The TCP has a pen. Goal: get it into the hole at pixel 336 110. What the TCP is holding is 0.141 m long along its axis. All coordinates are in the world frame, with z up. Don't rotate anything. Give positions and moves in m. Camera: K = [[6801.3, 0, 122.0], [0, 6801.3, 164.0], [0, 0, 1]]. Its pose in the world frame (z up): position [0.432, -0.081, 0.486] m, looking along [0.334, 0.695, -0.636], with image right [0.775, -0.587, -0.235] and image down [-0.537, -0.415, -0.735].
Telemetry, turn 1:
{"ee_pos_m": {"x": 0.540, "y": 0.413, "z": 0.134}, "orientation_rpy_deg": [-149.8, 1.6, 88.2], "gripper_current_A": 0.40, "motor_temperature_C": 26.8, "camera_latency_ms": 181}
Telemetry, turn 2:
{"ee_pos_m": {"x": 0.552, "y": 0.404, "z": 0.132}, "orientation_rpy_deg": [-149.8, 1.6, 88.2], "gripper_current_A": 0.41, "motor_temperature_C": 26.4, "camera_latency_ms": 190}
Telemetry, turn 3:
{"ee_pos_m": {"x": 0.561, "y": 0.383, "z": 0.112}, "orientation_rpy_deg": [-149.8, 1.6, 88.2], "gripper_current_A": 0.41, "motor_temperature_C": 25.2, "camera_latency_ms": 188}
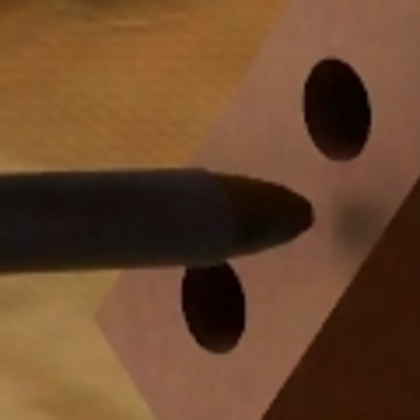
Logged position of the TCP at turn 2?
{"x": 0.552, "y": 0.404, "z": 0.132}

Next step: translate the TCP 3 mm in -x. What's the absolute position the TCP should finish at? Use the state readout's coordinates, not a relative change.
{"x": 0.558, "y": 0.383, "z": 0.112}
